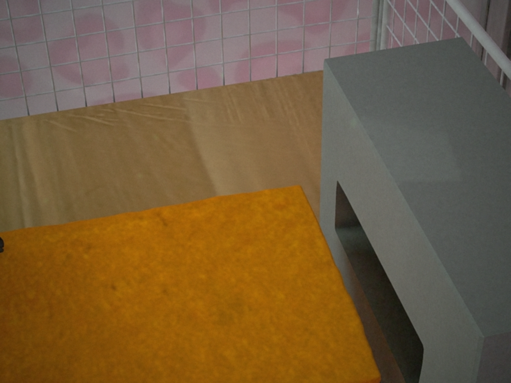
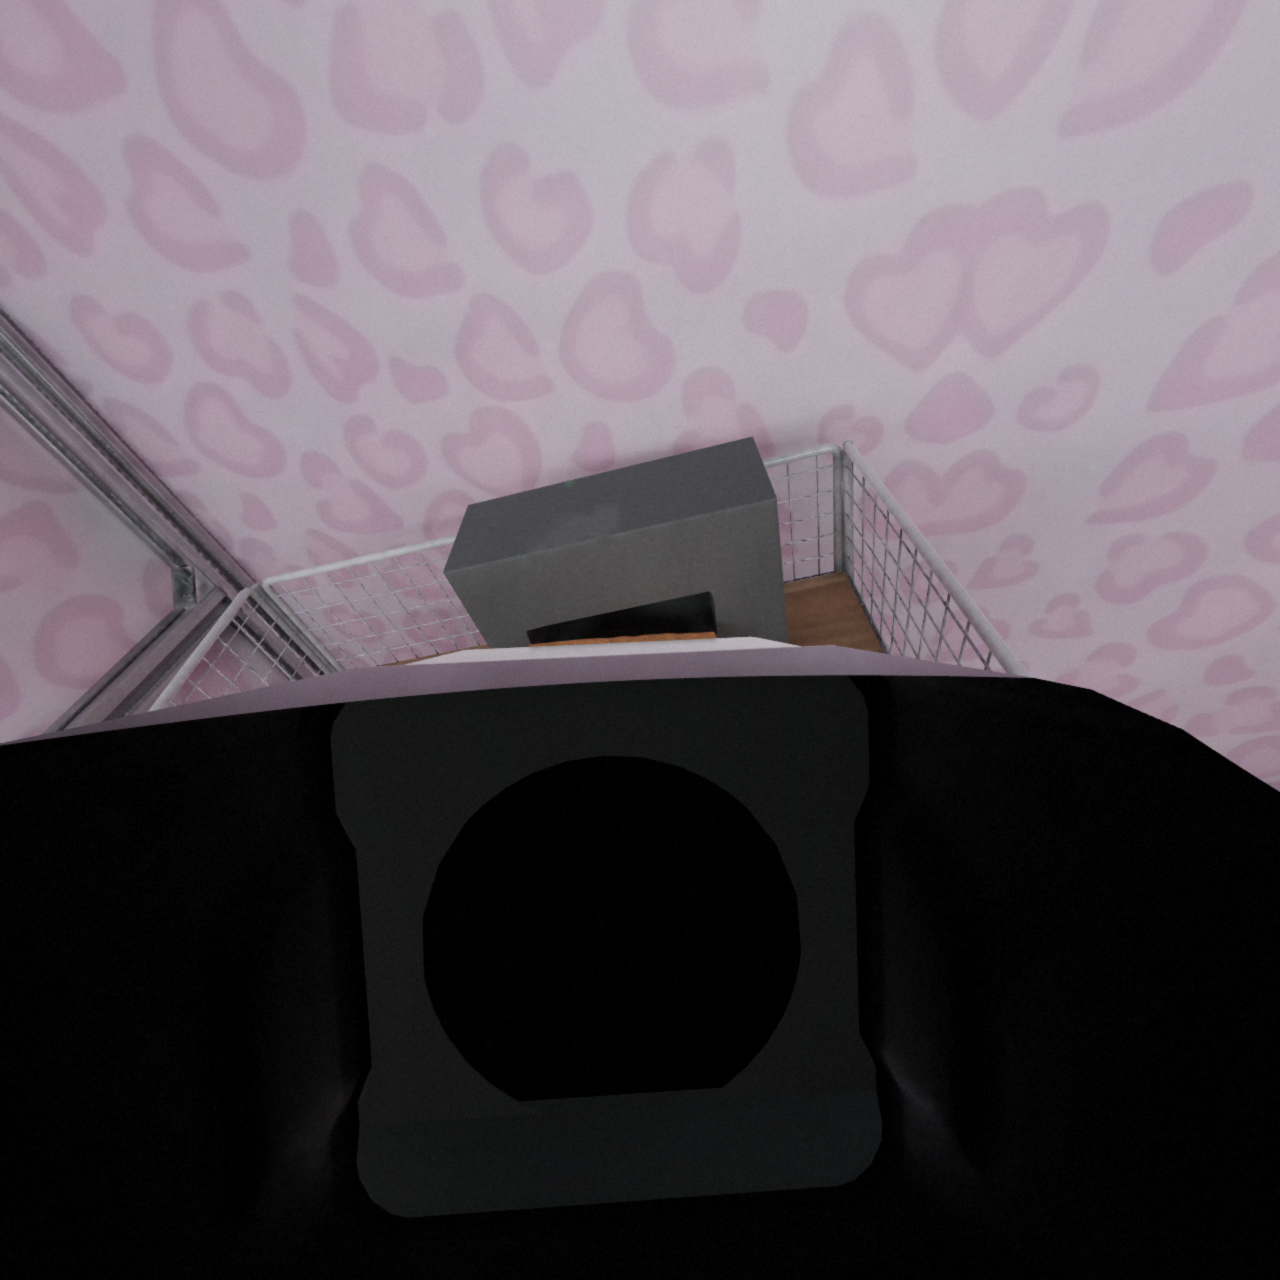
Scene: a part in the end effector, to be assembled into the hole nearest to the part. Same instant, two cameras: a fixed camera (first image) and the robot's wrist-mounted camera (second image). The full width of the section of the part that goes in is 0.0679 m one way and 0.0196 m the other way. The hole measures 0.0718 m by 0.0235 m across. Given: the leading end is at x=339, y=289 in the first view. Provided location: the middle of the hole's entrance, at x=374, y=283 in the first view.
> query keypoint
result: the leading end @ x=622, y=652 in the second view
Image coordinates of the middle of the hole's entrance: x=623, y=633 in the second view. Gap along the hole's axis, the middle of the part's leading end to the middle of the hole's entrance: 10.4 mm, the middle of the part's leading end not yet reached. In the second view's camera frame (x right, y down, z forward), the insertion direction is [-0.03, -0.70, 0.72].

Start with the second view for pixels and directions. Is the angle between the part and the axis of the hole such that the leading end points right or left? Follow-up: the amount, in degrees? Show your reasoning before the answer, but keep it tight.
Leading end at x=622, y=652
10 mm back along its center line: x=623, y=671
If it were straight, that would be at x=622, y=672
The difference has a component of 0.6 px right
At about 2.82 px/mm, that's 0.6 / 2.82 = 0.2 mm
Its tail end leans asin(0.2 / 10) = 1° that way, so its leading end points left
Final answer: left, 1°
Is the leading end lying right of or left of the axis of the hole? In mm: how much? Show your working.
Leading end at x=622, y=652, hole at x=623, y=633
Gap along the axis ≈ 10.4 mm
Pushed straight in, it lands at x=622, y=633
Its miss has a component of 0.7 px left
Scale that way ≈ 2.62 px/mm
Offset = 0.7 / 2.62 = 0.3 mm
Final answer: left, 0.3 mm
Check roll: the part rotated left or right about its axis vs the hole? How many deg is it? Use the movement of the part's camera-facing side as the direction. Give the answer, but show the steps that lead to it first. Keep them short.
Across its leading end, its midline runs from x=532, y=657 to x=712, y=647
Matched to the hole, that would run from x=537, y=671 to x=711, y=633
So it's rolled about 12° right
Final answer: right, 12°
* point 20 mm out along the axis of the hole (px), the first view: x=307, y=297
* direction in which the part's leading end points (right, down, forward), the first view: [0.96, -0.16, 0.24]
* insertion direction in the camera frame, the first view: [0.97, -0.18, 0.18]
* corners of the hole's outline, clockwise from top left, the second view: x=523, y=629, x=711, y=591, x=720, y=636, x=545, y=669
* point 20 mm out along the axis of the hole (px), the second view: x=623, y=671
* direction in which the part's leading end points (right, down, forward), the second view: [-0.05, -0.65, 0.76]
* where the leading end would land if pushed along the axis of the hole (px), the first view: x=373, y=282
